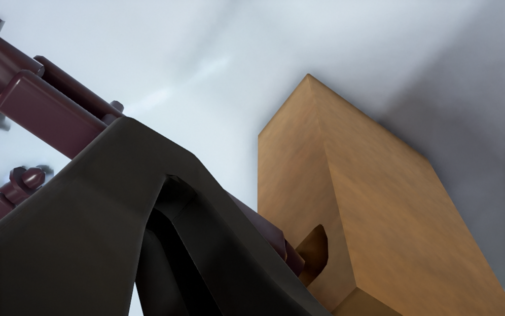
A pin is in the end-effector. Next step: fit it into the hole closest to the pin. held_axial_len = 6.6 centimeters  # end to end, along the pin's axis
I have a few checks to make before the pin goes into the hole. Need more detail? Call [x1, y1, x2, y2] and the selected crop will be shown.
[210, 146, 380, 316]
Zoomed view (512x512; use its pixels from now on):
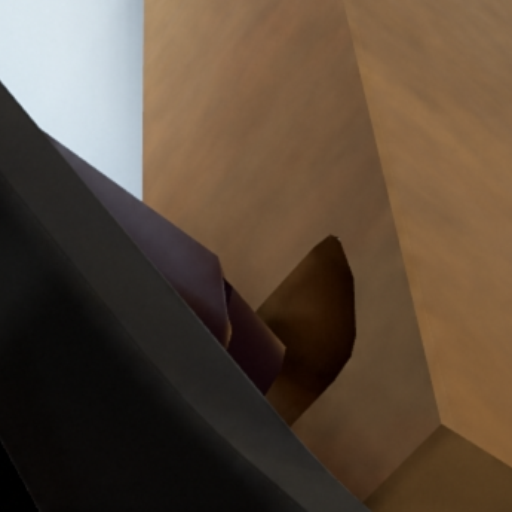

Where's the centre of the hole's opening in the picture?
[293, 342]

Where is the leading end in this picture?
[250, 378]

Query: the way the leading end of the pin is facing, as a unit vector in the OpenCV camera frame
[0.76, 0.57, 0.32]

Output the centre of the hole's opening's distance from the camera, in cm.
10.0 cm

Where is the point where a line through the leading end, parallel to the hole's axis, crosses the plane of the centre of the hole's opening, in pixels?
[256, 382]

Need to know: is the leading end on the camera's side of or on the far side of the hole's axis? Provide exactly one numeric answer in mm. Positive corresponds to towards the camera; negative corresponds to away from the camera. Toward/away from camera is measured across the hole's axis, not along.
-1.6

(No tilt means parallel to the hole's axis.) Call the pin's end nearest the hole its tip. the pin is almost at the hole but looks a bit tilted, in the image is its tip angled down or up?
its tip is angled down.

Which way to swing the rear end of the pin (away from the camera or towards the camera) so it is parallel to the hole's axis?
away

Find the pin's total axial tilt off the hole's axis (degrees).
6°
